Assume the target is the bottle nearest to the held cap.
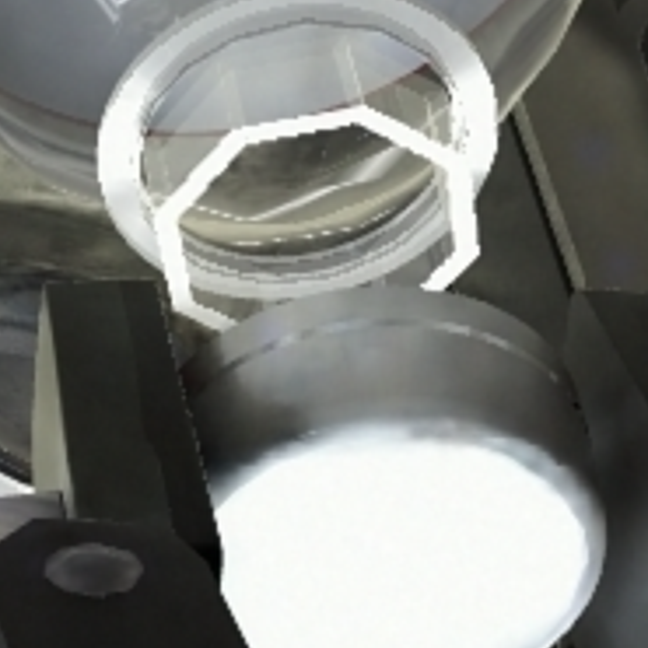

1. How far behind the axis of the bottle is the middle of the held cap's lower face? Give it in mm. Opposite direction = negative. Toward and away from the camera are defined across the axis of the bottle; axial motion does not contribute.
2.1

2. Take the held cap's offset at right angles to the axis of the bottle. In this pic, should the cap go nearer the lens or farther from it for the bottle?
Nearer

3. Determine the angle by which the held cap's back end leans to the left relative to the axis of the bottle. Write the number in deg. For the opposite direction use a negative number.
1

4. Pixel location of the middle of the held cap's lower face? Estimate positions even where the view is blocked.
(357, 445)

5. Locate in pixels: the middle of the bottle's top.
(319, 237)

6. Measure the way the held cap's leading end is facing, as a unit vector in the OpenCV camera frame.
[-0.01, -0.61, 0.79]

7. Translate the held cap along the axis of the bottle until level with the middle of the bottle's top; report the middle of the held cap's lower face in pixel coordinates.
(314, 261)

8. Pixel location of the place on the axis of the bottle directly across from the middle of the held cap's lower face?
(363, 420)

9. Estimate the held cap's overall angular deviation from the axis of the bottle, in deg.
1
